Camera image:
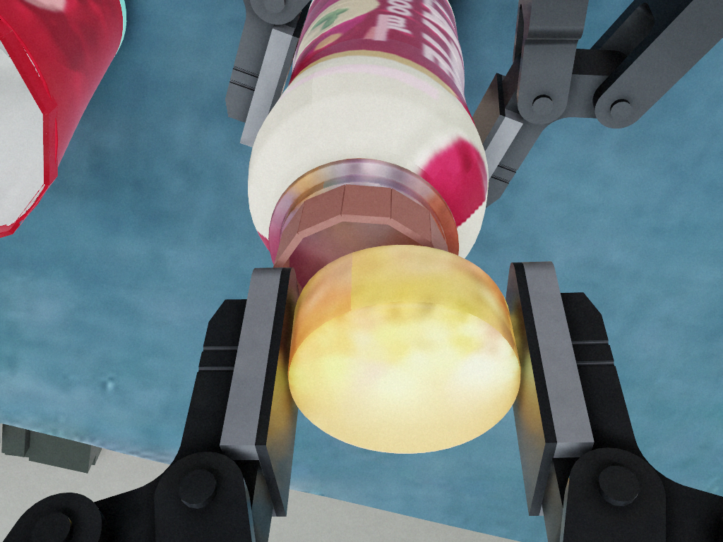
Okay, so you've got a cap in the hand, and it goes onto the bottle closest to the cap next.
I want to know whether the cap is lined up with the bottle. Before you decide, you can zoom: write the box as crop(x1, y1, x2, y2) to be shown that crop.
crop(150, 120, 570, 540)
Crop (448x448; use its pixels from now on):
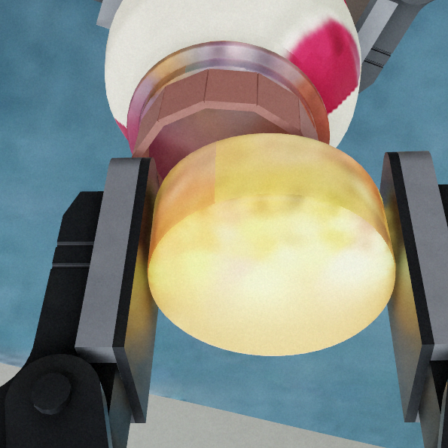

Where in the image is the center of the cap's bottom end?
(266, 215)

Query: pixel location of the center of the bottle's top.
(224, 184)

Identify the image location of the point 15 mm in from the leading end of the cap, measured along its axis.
(268, 281)

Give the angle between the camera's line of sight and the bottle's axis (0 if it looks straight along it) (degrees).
34°

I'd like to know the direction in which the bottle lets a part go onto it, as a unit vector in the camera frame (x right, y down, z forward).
[0.03, -0.54, 0.84]

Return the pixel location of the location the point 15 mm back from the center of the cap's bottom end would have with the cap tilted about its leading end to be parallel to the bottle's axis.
(268, 273)

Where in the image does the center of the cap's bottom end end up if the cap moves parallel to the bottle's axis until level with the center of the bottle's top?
(266, 199)

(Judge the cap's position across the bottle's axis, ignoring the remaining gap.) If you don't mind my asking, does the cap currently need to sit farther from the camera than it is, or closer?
closer

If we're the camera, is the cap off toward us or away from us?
away from us

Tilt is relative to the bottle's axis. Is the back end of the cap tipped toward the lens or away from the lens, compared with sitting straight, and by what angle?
Away from the lens, 7°

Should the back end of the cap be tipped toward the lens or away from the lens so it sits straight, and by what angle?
Toward the lens, 7°

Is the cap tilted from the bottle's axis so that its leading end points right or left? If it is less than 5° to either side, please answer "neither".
neither
